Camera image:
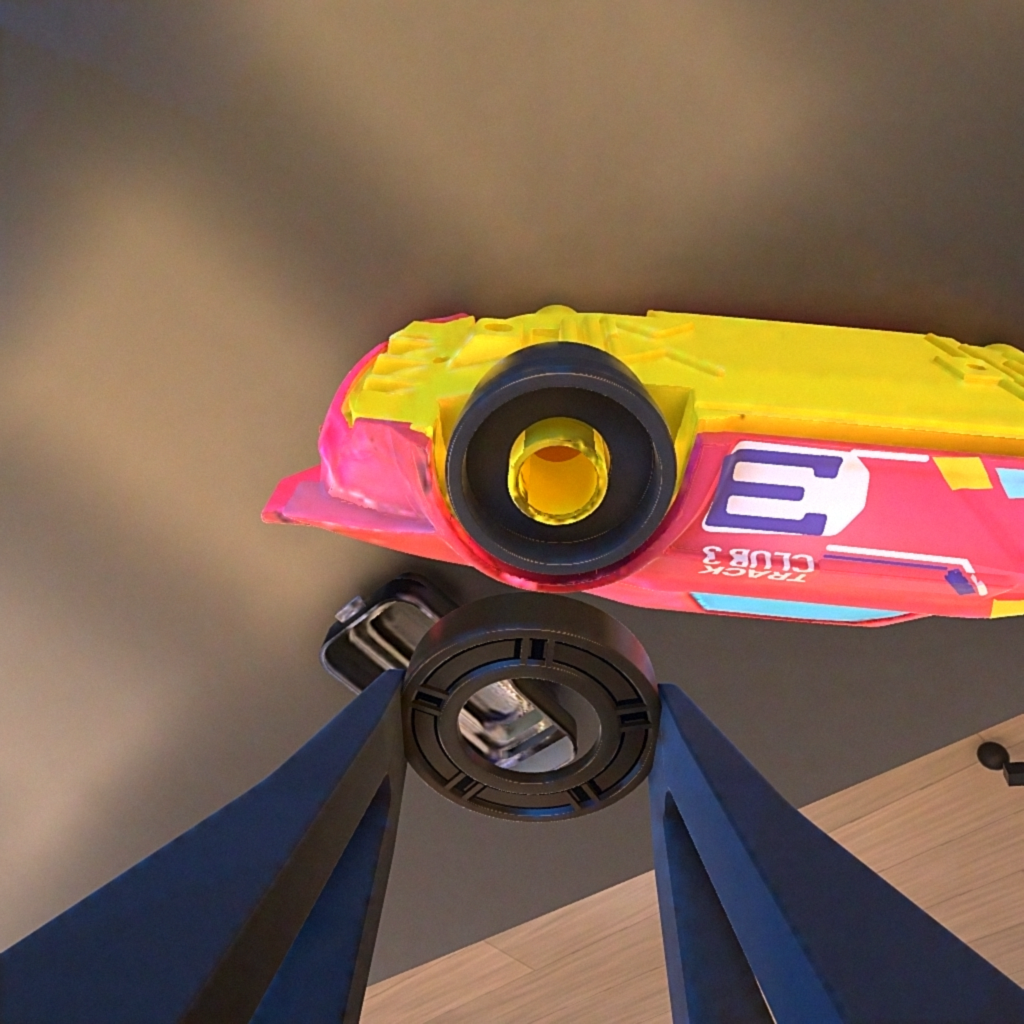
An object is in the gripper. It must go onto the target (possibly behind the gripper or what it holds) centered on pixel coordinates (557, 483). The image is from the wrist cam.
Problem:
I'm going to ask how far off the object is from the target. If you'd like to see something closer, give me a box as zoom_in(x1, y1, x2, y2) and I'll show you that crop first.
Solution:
zoom_in(240, 320, 740, 820)
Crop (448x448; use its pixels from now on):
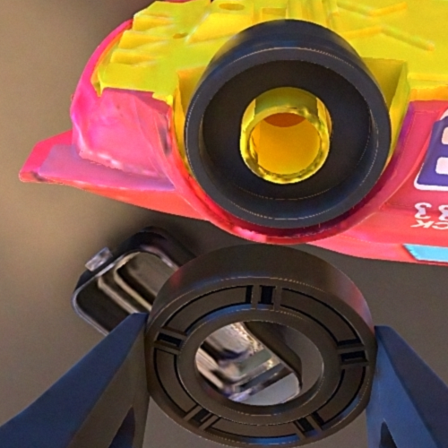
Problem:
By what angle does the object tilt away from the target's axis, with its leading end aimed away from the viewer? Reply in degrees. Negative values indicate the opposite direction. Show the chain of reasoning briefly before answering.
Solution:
If it were straight, the object would be seen about 45° from end-on
It's seen about 44° from end-on
Its tail end leans 45 - 44 = 1° toward the viewer, so its leading end points away from the viewer
=> 1
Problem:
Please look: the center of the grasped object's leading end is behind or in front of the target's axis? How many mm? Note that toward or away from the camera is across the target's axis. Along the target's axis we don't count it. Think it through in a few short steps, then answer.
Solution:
Leading end at [260, 333], target at [284, 146]
Gap along the axis ≈ 45.5 mm
Pushed straight on, it lands at [265, 193]
Its miss has a component of 47.9 px away from the viewer
Scale that way ≈ 3.76 px/mm
Offset = 47.9 / 3.76 = 12.7 mm
=> 12.7 mm behind
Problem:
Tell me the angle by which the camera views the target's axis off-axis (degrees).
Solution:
28
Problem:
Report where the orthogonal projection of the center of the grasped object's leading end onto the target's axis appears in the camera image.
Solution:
[286, 276]
